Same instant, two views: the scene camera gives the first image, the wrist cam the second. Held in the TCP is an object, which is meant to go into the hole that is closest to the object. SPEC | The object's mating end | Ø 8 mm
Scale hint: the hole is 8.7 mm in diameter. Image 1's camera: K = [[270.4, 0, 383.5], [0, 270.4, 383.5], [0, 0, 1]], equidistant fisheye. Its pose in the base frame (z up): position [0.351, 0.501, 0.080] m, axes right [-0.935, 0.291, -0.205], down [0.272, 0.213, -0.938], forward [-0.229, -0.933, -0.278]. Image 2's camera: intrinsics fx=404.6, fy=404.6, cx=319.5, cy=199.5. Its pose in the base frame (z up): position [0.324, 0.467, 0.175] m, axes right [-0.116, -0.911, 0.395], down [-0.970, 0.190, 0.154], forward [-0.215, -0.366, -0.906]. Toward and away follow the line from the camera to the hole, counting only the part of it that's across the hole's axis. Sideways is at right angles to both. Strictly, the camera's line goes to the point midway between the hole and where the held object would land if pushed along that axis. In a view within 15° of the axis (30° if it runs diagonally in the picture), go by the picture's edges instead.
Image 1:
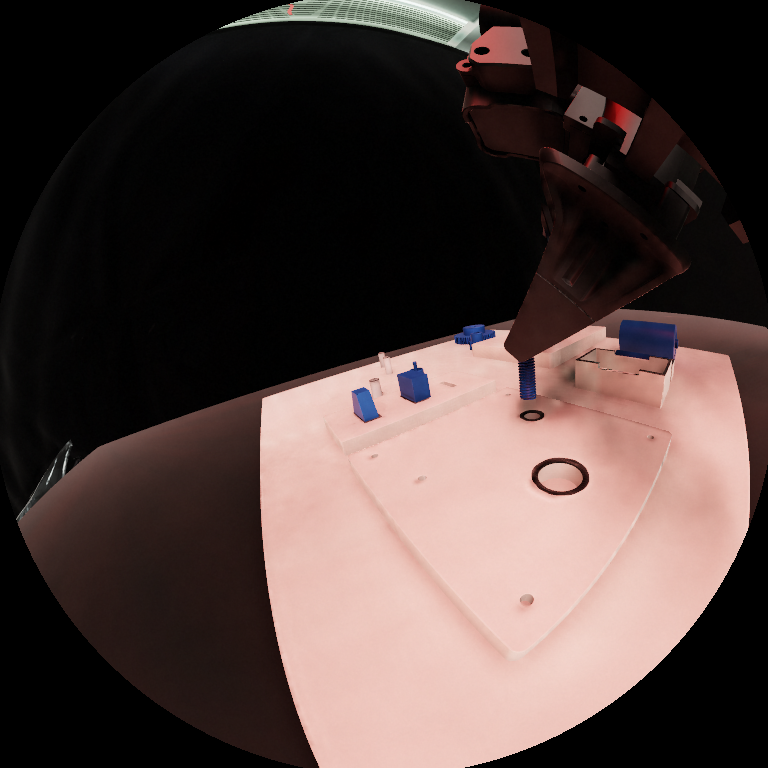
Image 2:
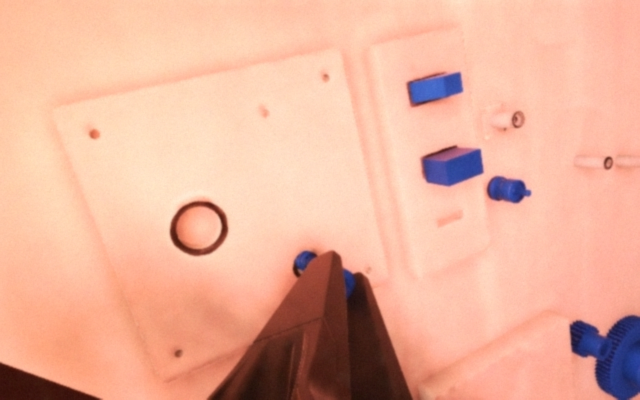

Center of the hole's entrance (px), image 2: [306, 265]
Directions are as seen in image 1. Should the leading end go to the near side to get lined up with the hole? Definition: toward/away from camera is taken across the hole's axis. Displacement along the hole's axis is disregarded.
No
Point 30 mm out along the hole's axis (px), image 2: [335, 290]
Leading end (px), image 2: [304, 259]
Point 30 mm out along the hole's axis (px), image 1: [530, 357]
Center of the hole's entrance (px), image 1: [532, 415]
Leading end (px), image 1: [527, 397]
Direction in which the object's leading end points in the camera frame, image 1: [0.16, 0.97, 0.19]
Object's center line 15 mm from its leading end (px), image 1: [526, 365]
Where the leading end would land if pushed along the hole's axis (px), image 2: [292, 250]
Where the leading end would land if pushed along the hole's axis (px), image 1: [528, 424]
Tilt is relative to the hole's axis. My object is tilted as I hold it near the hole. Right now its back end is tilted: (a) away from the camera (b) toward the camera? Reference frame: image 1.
a
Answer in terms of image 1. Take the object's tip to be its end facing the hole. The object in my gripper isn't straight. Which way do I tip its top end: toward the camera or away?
Toward the camera.
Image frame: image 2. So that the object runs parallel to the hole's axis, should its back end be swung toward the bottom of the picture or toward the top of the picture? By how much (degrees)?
Up, 3°
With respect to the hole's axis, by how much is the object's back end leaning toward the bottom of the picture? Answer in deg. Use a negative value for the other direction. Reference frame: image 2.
+3
